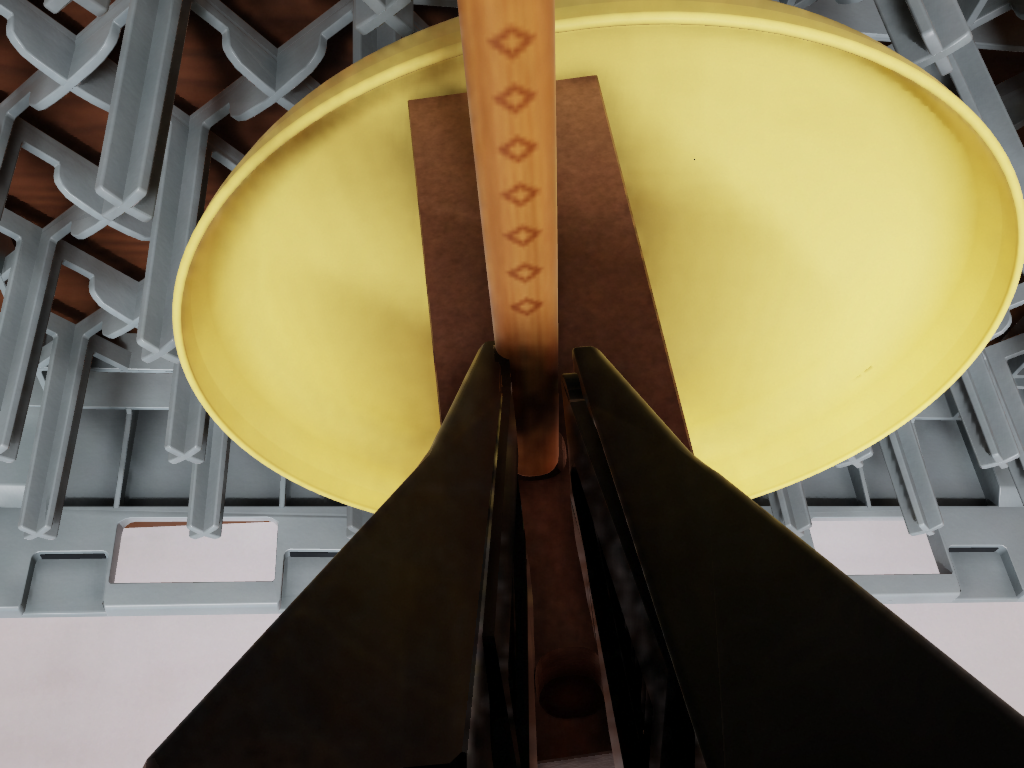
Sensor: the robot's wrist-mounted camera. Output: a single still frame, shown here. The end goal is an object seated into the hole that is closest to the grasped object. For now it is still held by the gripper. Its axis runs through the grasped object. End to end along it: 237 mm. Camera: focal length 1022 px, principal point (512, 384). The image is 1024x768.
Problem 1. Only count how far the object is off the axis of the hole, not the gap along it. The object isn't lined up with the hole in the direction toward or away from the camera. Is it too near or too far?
Too near

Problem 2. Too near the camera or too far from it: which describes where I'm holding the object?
Too near the camera.
